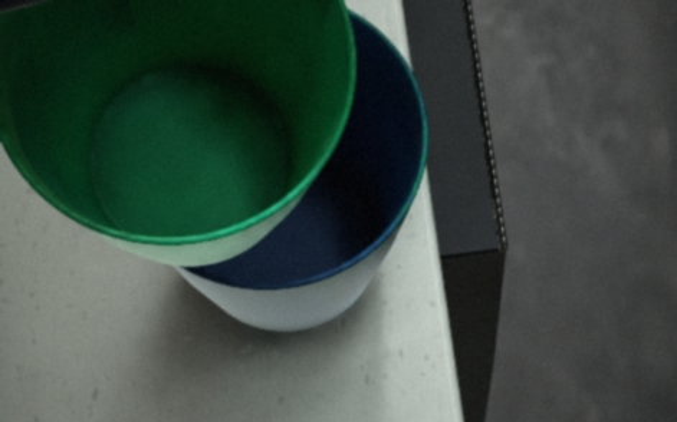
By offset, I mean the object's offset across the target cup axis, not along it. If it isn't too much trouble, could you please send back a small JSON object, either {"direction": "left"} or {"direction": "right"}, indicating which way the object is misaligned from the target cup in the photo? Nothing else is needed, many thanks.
{"direction": "left"}

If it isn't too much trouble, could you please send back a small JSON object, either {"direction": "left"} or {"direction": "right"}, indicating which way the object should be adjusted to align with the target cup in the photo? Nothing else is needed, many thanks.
{"direction": "right"}

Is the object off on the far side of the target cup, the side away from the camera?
No

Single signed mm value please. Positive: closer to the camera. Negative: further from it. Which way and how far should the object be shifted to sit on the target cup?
-7

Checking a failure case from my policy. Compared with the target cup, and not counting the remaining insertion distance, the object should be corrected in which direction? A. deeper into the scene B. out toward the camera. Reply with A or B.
A

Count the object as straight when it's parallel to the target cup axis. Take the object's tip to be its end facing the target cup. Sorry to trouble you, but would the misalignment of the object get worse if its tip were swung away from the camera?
Yes

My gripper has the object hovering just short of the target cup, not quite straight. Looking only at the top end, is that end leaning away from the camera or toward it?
Toward the camera.
